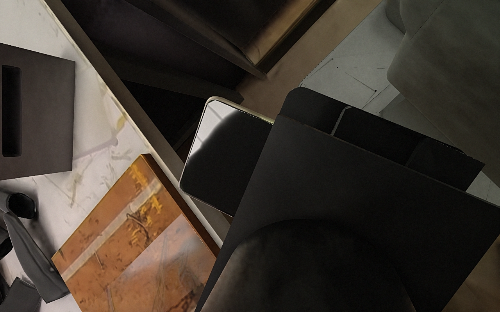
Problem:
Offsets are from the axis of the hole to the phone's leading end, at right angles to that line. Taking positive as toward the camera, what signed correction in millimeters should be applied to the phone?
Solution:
+25.9 mm

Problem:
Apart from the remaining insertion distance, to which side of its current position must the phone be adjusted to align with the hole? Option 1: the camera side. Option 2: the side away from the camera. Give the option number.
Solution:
1

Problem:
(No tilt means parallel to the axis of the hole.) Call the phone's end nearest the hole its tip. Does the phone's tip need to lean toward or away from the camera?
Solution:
It needs to lean away from the camera.

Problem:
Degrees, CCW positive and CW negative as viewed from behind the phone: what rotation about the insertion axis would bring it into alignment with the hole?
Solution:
-4°

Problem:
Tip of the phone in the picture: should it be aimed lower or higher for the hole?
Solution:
lower

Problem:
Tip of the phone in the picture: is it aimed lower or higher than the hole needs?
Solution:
higher

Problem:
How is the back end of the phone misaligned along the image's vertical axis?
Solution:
Tilted down
